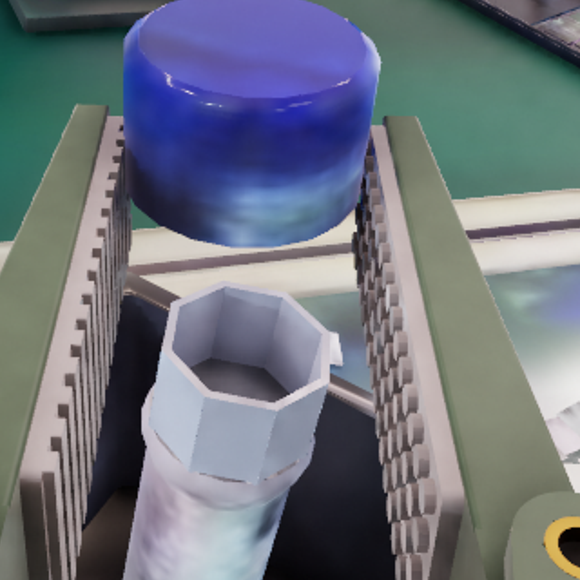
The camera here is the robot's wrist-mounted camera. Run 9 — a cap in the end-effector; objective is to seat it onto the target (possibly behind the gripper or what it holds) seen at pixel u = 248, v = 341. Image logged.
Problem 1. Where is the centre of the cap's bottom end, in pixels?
(241, 173)
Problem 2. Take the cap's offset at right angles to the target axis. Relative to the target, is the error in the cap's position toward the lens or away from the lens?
Toward the lens
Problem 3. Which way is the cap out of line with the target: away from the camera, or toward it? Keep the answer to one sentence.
It is out of line toward the camera.
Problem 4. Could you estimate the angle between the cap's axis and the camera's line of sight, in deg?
55
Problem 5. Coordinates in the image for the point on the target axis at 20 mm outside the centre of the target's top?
(271, 247)
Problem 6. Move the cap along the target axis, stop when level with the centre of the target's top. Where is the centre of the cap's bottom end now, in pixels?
(207, 337)
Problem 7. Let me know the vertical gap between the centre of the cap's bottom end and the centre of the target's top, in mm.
33
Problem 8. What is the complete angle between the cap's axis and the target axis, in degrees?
6
